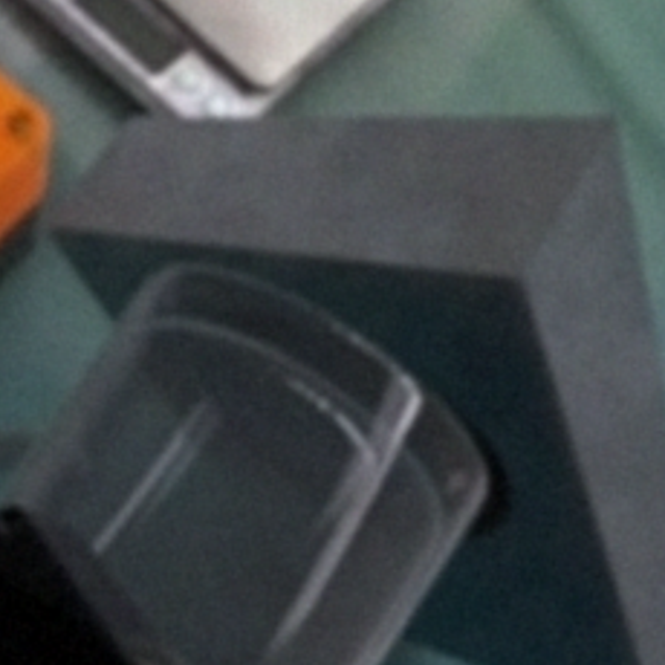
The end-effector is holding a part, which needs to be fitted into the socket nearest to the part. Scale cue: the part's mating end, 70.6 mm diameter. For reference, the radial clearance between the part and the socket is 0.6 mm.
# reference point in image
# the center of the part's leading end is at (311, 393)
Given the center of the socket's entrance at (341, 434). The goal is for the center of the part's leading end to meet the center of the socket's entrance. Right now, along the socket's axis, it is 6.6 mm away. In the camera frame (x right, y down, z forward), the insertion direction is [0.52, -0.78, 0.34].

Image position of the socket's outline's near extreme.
(392, 359)

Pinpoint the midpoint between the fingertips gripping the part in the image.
(129, 630)

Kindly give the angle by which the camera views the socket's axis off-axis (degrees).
65 degrees

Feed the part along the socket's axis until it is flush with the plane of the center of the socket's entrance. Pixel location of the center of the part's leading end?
(328, 365)

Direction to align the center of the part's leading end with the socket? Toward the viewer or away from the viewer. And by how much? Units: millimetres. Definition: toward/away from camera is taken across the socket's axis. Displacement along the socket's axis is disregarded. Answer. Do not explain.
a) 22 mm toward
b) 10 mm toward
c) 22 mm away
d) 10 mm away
c

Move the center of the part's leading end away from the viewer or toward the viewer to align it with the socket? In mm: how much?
away, 22 mm

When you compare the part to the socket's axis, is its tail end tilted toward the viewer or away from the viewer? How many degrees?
away, 7 degrees

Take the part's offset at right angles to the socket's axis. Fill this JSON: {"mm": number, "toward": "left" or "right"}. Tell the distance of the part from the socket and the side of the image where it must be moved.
{"mm": 9, "toward": "right"}

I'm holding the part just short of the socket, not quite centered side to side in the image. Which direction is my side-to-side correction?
Rightward.

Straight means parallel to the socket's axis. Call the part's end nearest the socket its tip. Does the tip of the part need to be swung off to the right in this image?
No.

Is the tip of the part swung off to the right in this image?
Yes.
